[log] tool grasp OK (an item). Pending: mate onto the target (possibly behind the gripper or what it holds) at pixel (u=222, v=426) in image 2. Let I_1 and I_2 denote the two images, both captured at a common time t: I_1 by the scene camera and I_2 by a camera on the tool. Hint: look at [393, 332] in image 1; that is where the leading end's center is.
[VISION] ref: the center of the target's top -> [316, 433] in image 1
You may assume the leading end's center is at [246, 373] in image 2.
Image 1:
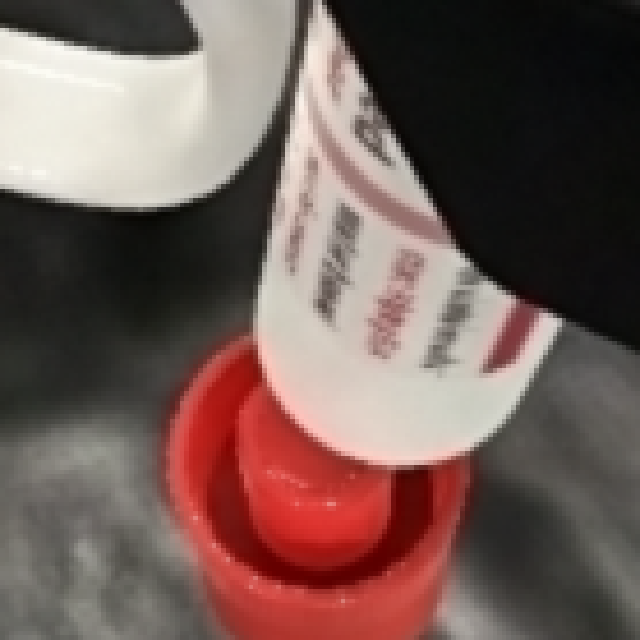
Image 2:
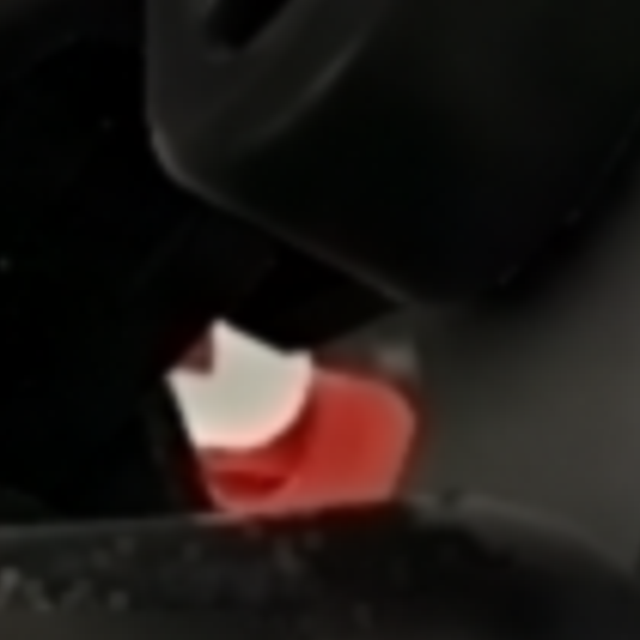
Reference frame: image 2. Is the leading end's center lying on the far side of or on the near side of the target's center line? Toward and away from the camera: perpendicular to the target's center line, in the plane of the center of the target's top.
near side
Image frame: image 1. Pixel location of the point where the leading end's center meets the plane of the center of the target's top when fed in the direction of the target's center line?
[393, 346]
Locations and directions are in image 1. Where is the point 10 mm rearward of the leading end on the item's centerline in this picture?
[412, 280]
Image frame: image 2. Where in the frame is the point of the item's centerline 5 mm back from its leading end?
[221, 368]
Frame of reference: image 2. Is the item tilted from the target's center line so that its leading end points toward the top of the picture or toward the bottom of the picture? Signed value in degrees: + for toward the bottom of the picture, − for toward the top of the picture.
-1.7
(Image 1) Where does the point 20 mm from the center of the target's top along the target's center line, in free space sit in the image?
[309, 317]
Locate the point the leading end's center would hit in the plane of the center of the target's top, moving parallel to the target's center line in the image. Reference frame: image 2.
[260, 376]
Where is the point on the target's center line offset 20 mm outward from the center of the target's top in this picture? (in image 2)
[99, 402]
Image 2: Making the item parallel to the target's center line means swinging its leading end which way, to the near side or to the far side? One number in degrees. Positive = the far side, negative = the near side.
-6.2
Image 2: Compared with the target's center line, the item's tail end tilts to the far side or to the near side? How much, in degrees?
6.2° to the near side
